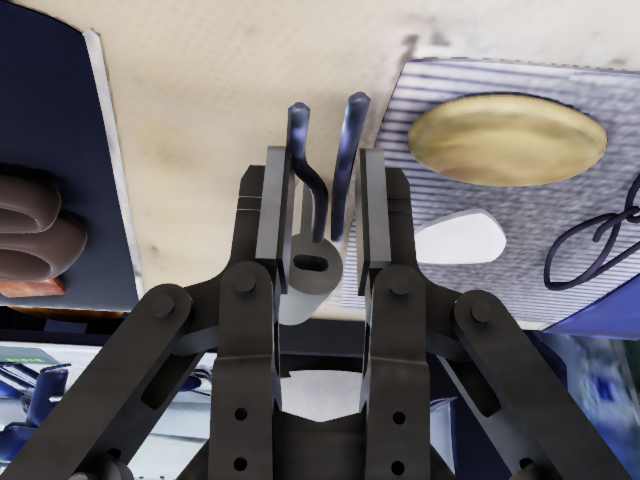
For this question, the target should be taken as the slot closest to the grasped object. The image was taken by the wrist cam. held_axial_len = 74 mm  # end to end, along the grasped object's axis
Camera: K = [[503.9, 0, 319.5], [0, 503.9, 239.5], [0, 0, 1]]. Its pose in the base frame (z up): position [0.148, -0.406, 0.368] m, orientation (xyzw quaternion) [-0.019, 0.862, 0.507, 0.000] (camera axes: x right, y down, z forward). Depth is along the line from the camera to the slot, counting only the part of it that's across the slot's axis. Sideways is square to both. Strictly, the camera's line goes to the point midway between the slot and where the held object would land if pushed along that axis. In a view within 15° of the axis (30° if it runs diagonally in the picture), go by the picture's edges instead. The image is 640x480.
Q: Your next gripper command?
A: Swing the grasped object's back end 13 degrees right and 8 degrees away from the camera, pivoting on its leading end. Shift the grasped object 3.8 mm towards the camera. Then slide it straight in.
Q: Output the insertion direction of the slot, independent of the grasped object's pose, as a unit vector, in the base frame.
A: [0.27, 0.96, 0.00]
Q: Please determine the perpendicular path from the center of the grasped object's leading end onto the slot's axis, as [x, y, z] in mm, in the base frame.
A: [1.8, -0.5, 3.3]
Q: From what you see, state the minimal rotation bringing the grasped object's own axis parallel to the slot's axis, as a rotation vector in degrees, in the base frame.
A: [1, 0, -15]
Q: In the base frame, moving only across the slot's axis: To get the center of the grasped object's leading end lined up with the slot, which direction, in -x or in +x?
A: +x
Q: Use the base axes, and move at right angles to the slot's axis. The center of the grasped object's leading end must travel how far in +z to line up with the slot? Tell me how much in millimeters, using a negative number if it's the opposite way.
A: 3.3
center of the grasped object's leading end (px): (326, 240)
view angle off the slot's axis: 31 degrees
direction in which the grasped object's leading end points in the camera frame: [-0.04, 0.48, 0.88]
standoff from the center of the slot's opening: 13.4 mm
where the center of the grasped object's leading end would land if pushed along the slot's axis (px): (315, 256)
